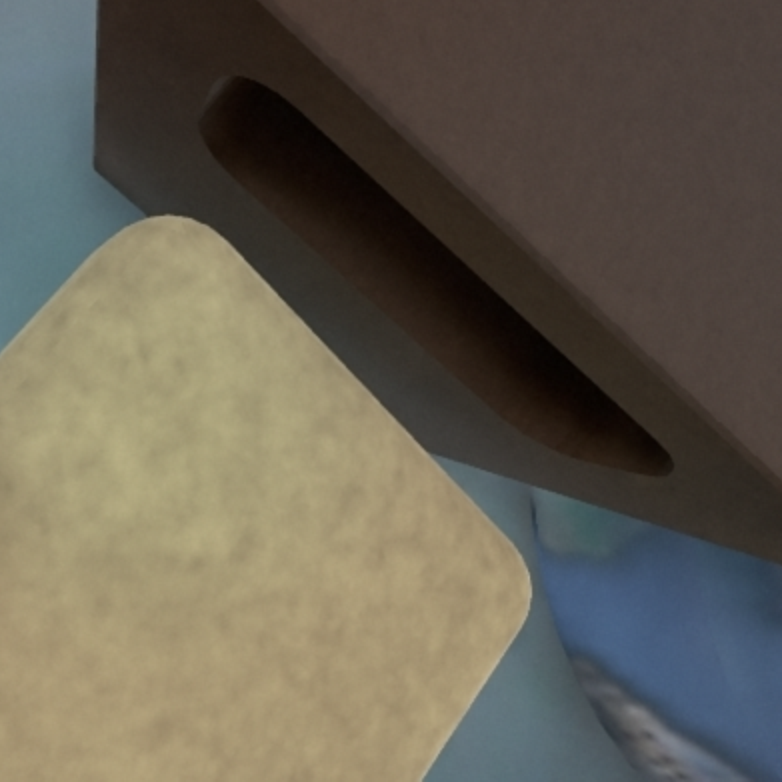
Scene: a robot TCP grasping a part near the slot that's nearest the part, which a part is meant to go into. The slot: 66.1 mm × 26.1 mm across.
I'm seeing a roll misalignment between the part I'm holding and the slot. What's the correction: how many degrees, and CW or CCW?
8° CCW
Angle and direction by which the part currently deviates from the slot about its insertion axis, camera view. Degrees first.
8° clockwise
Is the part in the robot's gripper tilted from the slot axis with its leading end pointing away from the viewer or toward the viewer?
away
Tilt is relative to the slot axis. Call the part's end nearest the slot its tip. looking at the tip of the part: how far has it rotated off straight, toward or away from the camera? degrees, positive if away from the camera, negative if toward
+10°
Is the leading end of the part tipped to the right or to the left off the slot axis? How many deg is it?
1° left
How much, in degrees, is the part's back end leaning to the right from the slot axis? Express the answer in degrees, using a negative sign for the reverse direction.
+1
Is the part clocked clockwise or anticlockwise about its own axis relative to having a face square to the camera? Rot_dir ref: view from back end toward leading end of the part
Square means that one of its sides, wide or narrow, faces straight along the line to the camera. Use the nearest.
clockwise
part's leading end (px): (343, 394)
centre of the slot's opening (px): (417, 292)
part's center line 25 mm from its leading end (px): (210, 565)
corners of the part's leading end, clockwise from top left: (148, 232), (204, 197), (544, 561), (436, 526)
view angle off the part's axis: 70°
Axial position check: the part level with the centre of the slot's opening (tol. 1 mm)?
no
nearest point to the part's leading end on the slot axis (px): (337, 390)
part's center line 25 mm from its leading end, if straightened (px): (207, 560)
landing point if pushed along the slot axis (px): (423, 297)
